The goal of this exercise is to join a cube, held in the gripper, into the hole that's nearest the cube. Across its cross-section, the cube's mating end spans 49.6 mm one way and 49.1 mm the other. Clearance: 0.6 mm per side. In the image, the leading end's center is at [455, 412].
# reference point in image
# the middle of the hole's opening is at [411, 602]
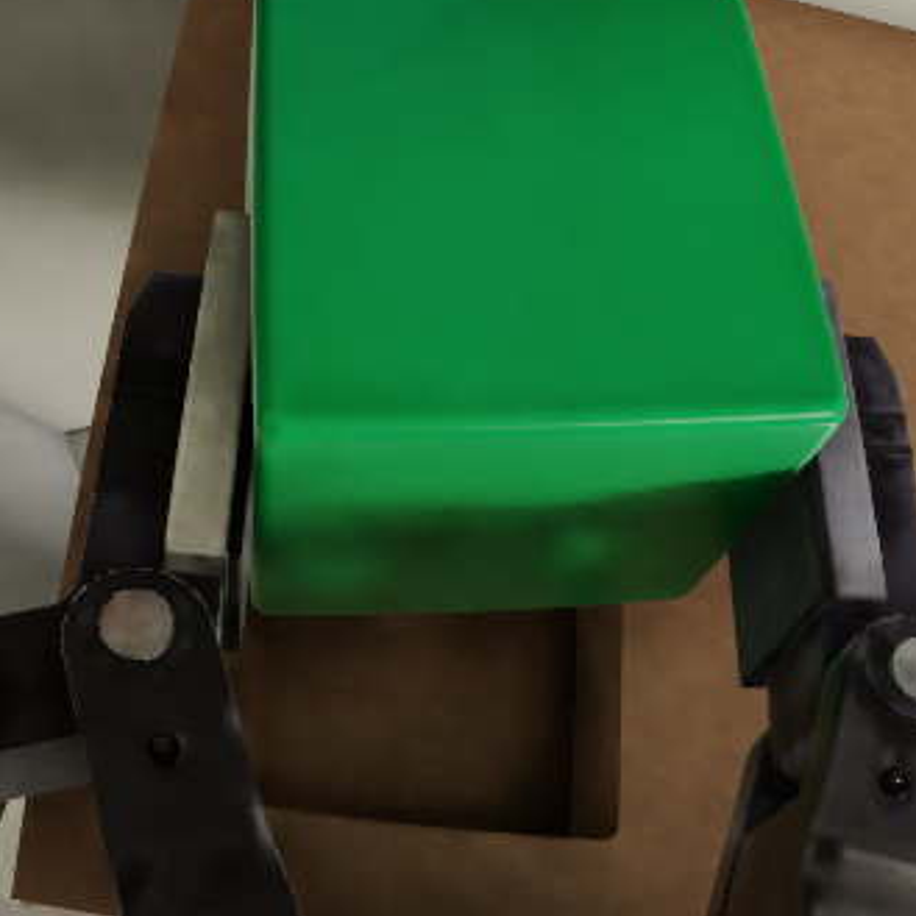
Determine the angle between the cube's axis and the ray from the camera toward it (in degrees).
26.5 deg
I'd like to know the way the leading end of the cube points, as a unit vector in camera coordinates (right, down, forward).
[-0.18, 0.60, 0.78]
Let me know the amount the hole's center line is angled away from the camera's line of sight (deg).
18.8 deg
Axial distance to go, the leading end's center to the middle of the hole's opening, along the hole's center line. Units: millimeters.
4.2 mm
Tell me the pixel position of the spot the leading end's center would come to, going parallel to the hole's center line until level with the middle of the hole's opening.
[447, 425]
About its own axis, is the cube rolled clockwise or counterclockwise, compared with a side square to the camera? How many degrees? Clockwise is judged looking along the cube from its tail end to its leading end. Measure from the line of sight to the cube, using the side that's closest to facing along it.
Counterclockwise, 20.8 deg
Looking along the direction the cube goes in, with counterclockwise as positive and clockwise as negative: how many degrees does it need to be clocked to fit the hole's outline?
-8.5°
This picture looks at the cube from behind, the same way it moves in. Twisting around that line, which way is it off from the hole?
Counterclockwise.
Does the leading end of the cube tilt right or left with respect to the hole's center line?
Right
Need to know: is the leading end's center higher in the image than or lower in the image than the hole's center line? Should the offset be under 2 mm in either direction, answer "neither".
Higher
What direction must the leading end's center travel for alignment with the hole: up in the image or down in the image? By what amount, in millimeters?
Down, 22.2 mm
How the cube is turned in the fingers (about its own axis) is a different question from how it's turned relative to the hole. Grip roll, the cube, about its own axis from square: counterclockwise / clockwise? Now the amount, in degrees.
Counterclockwise, 6.9 deg
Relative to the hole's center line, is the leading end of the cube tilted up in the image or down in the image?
Down
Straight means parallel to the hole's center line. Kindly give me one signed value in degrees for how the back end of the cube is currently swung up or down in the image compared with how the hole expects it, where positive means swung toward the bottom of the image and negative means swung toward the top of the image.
-2.4°
